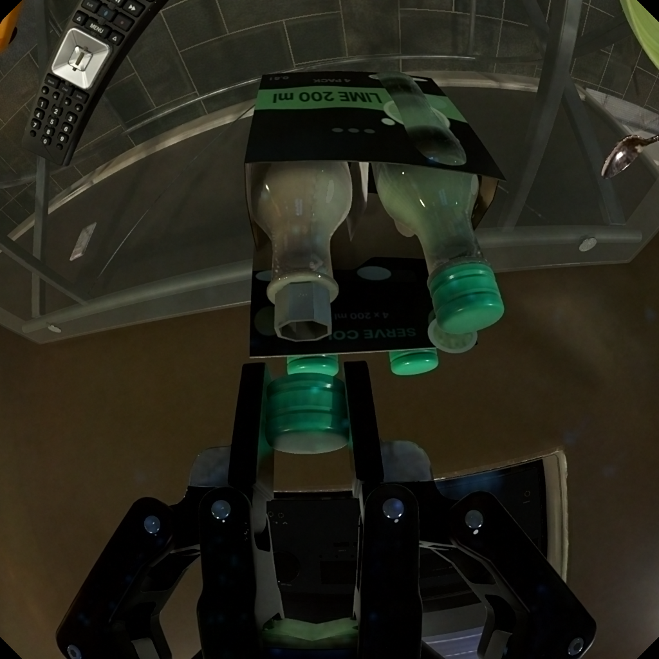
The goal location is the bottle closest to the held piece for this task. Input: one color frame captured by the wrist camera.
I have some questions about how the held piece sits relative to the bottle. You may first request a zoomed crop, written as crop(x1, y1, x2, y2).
crop(190, 270, 420, 500)
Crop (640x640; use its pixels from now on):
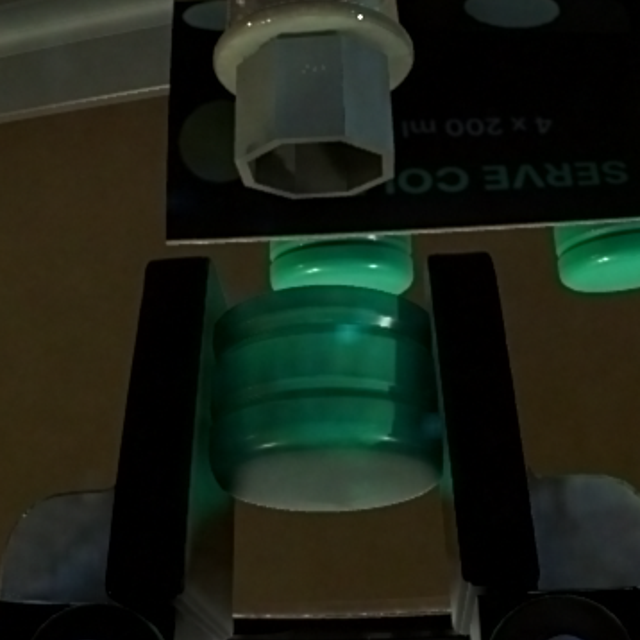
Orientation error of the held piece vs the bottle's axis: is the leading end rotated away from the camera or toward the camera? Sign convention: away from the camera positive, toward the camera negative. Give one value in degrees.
15
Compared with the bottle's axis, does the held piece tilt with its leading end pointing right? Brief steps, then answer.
Leading end at [325, 339]
10 mm back along its center line: [326, 421]
If it were straight, that would be at [330, 427]
The difference has a component of 3.5 px left
At about 9.23 px/mm, that's 3.5 / 9.23 = 0.4 mm
Its tail end leans asin(0.4 / 10) = 2° that way, so its leading end points right
So: Yes
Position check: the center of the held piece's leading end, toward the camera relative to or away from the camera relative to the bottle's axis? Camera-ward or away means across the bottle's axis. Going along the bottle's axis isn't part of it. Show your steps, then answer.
Leading end at [325, 339], bottle at [316, 169]
Gap along the axis ≈ 22.2 mm
Pushed straight on, it lands at [318, 157]
Its miss has a component of 12.2 px toward the camera
Scale that way ≈ 3.2 px/mm
Offset = 12.2 / 3.2 = 3.8 mm
So: Toward
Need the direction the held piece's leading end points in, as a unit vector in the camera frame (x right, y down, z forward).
[-0.04, -0.79, 0.62]
